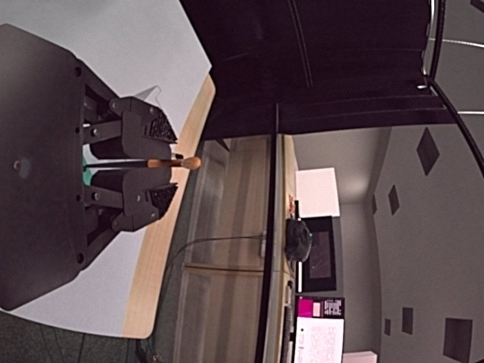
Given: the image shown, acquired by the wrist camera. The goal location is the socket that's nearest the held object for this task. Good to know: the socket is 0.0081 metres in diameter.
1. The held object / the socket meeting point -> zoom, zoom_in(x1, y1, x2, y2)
zoom_in(30, 110, 130, 210)
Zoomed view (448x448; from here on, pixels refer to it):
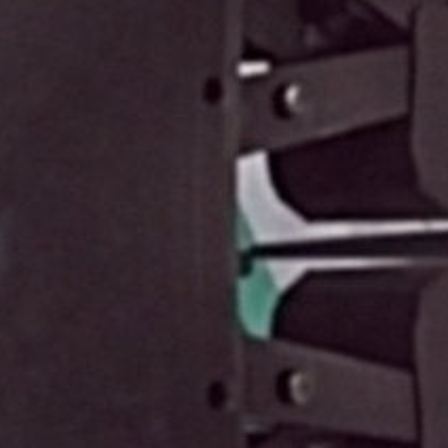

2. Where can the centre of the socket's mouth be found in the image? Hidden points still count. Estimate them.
(242, 264)

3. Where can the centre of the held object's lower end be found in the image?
(250, 252)

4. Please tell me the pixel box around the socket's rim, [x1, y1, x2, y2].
[230, 249, 254, 278]

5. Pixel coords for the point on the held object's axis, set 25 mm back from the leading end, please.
(300, 249)

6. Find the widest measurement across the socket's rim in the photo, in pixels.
30

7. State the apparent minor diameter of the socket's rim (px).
23

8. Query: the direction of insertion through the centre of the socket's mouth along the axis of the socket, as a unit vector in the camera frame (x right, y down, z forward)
[-0.94, 0.09, 0.32]

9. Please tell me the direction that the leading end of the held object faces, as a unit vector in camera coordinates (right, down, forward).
[-0.95, -0.02, 0.30]

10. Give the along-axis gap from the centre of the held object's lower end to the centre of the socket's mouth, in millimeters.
5

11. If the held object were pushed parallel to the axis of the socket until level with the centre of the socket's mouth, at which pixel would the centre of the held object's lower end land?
(241, 254)

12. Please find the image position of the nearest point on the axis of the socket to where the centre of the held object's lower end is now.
(251, 261)

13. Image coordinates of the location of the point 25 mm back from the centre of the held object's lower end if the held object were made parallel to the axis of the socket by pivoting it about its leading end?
(298, 238)

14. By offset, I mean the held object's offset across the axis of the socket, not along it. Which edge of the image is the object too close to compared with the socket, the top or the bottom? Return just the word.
top

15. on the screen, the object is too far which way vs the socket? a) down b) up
b

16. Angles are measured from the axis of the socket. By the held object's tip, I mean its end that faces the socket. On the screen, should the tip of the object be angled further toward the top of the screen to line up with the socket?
No

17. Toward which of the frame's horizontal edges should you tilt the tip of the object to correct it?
Toward the bottom edge

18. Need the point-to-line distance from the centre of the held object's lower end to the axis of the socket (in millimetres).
3
